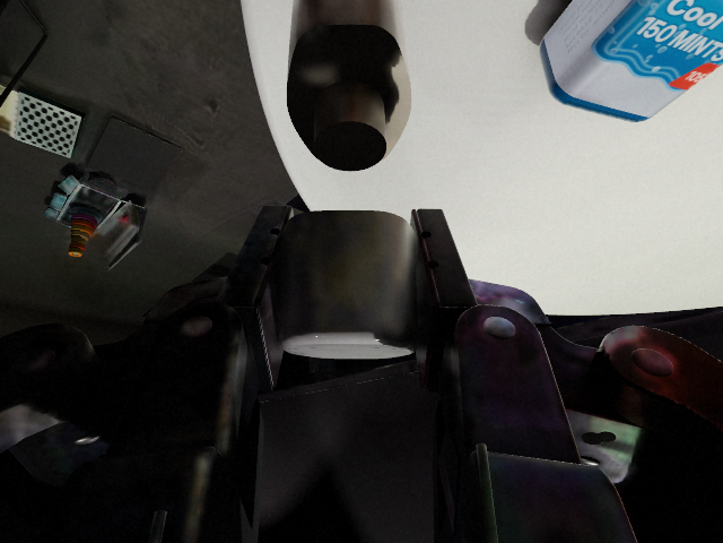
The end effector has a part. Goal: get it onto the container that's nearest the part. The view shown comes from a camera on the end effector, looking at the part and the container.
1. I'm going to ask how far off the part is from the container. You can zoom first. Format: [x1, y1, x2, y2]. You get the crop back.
[190, 50, 550, 410]
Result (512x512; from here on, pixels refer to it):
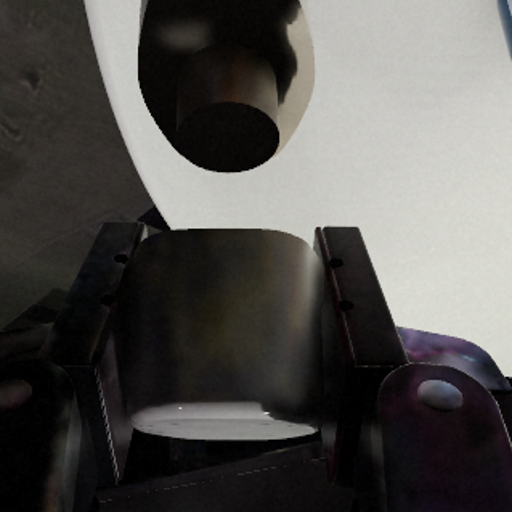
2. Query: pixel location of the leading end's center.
(229, 287)
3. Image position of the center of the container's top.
(229, 140)
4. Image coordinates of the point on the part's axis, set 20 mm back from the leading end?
(228, 410)
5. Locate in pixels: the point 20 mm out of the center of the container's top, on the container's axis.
(230, 241)
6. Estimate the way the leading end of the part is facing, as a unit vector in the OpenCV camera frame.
[0.00, -0.96, 0.28]
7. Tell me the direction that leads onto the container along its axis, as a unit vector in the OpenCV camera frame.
[-0.02, -0.92, 0.38]
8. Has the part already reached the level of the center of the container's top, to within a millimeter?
No
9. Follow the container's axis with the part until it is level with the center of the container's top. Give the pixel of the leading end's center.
(227, 159)
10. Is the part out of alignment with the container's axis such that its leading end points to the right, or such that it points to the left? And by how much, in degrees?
Right, 1.0°
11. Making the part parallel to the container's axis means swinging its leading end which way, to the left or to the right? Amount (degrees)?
Left, 1.0°
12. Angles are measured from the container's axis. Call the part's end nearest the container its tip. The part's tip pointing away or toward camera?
toward
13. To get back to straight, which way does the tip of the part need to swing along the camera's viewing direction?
Away from the camera
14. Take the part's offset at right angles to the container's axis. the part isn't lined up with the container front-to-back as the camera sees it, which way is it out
back, away from the camera
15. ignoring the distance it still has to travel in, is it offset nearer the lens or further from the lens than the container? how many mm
further from the lens, 5.0 mm
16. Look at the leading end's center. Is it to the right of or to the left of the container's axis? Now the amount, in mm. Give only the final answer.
Left, 0.3 mm
